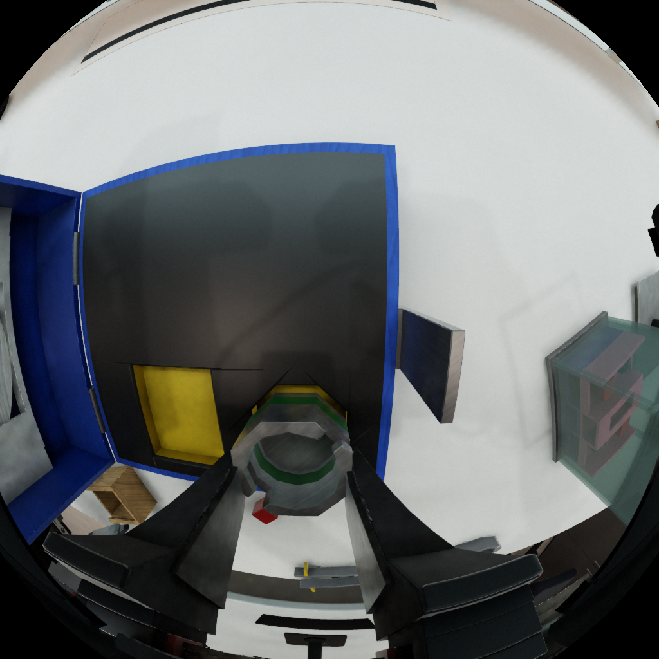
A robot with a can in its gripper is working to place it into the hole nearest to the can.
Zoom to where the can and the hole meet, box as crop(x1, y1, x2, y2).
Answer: crop(210, 340, 370, 500)
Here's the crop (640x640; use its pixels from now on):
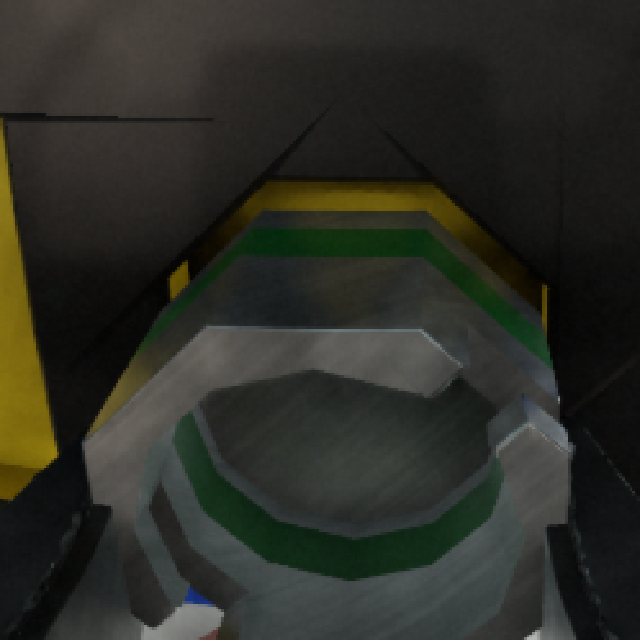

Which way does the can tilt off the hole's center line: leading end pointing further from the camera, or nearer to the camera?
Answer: Further

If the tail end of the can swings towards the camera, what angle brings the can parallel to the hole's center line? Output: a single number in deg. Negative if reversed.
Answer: -5
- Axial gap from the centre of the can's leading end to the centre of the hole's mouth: 5.0 mm
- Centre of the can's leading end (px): (351, 384)

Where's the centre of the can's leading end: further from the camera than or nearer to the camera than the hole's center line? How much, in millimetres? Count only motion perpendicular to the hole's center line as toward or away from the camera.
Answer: 0.1 mm further
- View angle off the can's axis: 28 degrees
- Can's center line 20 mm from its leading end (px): (335, 480)

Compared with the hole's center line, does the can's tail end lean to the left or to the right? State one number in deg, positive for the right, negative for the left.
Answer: 1
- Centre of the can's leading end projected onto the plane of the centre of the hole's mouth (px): (356, 361)
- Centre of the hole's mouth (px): (354, 360)
